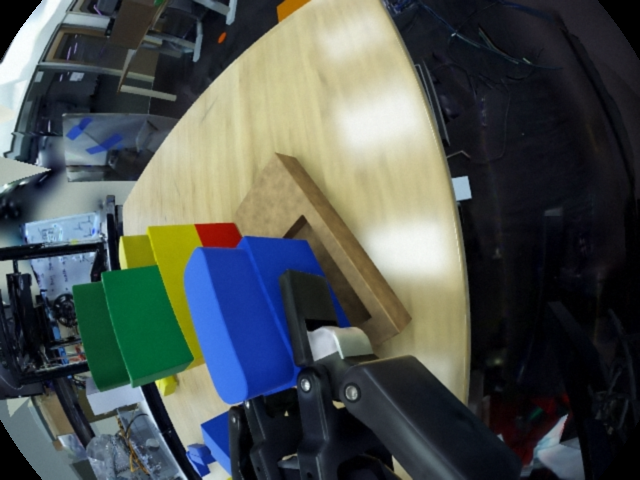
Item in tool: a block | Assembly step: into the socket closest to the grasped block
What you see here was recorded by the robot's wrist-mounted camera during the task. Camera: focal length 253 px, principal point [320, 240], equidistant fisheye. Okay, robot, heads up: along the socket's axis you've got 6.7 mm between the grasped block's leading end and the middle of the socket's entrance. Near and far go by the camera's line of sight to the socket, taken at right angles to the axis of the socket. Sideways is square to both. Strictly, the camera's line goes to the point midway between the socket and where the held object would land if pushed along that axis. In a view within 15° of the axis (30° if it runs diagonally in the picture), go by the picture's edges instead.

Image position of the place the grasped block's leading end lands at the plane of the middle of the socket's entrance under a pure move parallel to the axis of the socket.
[321, 303]

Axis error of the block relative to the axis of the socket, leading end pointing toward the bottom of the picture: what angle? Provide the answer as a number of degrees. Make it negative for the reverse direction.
8

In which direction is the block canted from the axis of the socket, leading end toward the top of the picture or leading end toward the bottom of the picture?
Down

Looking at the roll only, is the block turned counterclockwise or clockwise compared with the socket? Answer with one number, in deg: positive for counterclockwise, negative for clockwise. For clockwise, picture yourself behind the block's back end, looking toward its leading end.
-1

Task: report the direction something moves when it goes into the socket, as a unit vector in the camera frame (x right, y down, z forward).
[0.59, -0.07, 0.80]

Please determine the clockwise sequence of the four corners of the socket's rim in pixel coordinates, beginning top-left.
[302, 213], [372, 318], [328, 344], [271, 250]

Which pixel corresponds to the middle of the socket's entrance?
[315, 280]

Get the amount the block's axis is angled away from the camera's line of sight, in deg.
43°

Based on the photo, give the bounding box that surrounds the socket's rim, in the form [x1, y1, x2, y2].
[271, 213, 372, 344]

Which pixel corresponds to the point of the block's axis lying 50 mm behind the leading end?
[226, 323]

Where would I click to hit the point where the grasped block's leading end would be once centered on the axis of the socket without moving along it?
[307, 283]

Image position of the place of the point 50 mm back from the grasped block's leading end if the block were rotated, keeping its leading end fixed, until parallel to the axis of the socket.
[232, 340]

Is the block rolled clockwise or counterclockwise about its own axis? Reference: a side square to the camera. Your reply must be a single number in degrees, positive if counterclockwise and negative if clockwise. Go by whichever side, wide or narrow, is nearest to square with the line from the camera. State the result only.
18

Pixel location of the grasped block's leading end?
[313, 306]

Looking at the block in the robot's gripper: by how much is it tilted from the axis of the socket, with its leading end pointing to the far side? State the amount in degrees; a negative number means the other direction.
-1

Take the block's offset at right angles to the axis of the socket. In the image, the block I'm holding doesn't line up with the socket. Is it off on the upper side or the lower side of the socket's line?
lower

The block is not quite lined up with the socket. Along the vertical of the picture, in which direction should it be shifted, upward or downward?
Upward
